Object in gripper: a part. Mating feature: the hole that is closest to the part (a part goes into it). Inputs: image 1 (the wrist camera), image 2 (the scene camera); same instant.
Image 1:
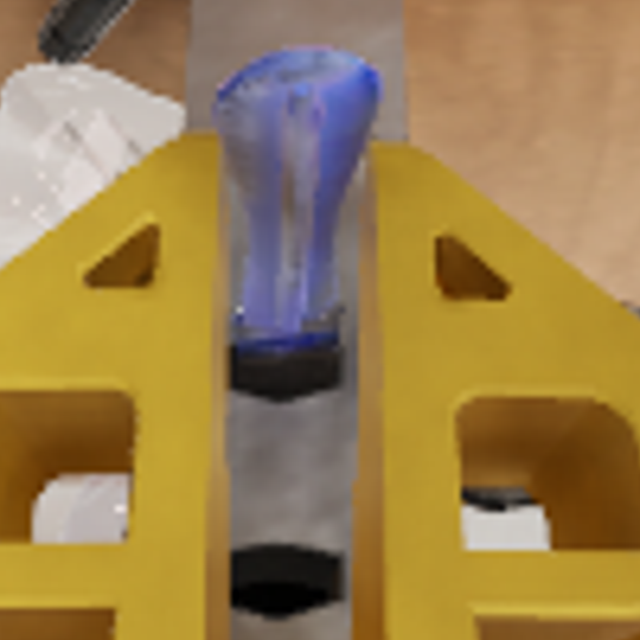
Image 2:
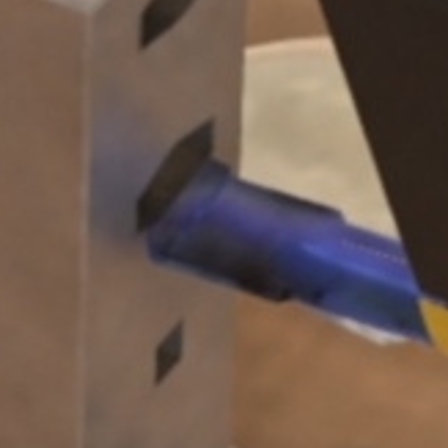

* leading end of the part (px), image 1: [287, 340]
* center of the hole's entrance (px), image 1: [279, 369]
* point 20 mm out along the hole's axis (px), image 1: [281, 320]
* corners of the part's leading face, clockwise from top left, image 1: [235, 333], [336, 320], [339, 348], [238, 360]
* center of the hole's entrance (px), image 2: [174, 174]
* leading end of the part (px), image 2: [177, 208]
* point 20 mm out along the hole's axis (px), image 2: [375, 253]
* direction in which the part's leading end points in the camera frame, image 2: [-0.86, -0.28, 0.42]
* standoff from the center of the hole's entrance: 0.8 mm
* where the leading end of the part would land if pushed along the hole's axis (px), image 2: [169, 205]
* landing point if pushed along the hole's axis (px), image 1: [287, 342]

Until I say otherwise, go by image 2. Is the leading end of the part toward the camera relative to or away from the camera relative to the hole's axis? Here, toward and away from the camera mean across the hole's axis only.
away

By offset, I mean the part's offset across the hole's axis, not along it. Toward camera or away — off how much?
1.5 mm away from the camera.

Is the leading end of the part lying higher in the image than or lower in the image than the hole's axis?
lower

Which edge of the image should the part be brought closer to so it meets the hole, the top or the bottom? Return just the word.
top

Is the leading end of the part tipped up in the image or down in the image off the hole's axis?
down

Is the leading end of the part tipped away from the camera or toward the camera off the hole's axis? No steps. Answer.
away

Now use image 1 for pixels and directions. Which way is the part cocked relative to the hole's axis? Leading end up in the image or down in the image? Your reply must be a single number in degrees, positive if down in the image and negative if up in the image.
-3.4

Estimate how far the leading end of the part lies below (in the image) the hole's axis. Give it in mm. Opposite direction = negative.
-2.9

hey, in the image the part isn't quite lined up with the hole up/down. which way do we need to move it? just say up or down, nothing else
down
